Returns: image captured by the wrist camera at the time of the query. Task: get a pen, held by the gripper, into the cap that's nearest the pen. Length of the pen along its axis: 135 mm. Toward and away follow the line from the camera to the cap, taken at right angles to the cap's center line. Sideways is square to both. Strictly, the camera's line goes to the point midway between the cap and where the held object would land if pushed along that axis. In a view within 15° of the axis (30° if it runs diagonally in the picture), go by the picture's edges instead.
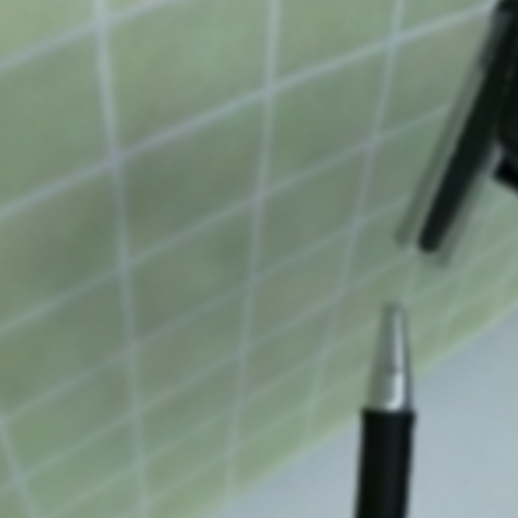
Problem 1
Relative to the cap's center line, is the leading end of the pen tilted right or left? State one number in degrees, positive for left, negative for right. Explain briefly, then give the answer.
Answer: Leading end at (392, 303)
20 mm back along its center line: (386, 440)
If it were straight, that would be at (331, 423)
The difference has a component of 56.3 px right
At about 6.71 px/mm, that's 56.3 / 6.71 = 8.4 mm
Its tail end leans asin(8.4 / 20) = 25° that way, so its leading end points left
Answer: 25

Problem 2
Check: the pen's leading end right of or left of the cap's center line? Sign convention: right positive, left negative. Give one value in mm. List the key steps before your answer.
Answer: Leading end at (392, 303), cap at (418, 255)
Gap along the axis ≈ 8.0 mm
Pushed straight in, it lands at (416, 254)
Its miss has a component of 3.0 px left
Scale that way ≈ 6.84 px/mm
Offset = 3.0 / 6.84 = 0.4 mm
Answer: -0.4
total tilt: 25°
